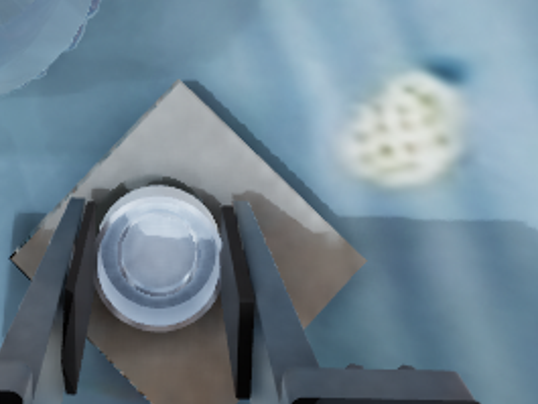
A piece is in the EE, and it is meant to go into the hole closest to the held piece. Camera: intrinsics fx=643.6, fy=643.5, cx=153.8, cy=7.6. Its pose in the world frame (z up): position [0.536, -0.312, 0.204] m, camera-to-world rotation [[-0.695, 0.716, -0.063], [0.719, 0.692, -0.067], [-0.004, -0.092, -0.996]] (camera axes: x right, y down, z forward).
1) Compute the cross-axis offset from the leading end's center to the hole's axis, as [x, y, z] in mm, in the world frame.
[0.7, -1.7, 0.0]

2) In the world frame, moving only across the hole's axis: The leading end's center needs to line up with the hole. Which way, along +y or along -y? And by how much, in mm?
1.7 mm -y

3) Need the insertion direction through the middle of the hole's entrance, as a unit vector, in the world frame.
[0.00, 0.00, -1.00]

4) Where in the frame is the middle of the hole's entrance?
[152, 239]

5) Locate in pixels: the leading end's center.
[158, 247]

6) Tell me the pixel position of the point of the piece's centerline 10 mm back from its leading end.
[158, 260]

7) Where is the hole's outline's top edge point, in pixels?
[152, 174]

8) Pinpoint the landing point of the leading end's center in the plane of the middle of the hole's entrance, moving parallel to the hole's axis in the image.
[158, 242]
